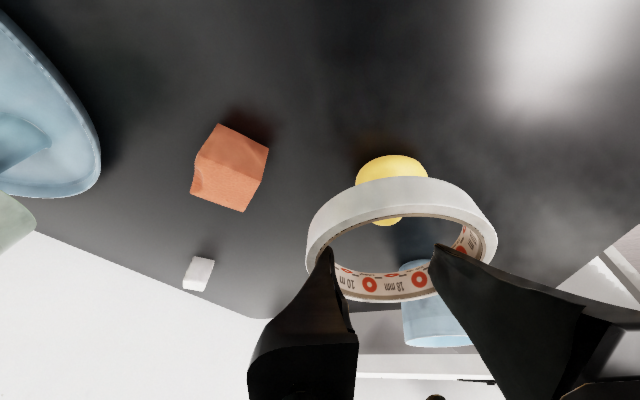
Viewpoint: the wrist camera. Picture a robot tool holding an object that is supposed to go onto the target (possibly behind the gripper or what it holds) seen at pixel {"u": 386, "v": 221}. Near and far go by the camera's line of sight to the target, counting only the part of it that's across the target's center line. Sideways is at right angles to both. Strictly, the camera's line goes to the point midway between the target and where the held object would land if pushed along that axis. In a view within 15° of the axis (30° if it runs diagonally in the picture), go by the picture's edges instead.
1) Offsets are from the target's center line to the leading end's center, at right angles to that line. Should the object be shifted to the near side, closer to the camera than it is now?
No

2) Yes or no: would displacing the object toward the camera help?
No

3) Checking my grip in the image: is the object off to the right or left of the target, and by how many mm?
Left, 2 mm

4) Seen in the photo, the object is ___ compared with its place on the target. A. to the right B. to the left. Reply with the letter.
B

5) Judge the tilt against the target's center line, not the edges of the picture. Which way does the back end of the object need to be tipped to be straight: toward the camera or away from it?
The back end needs to be tipped away from the camera.

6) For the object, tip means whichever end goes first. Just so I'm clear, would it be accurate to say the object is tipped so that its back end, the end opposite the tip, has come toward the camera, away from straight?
Yes
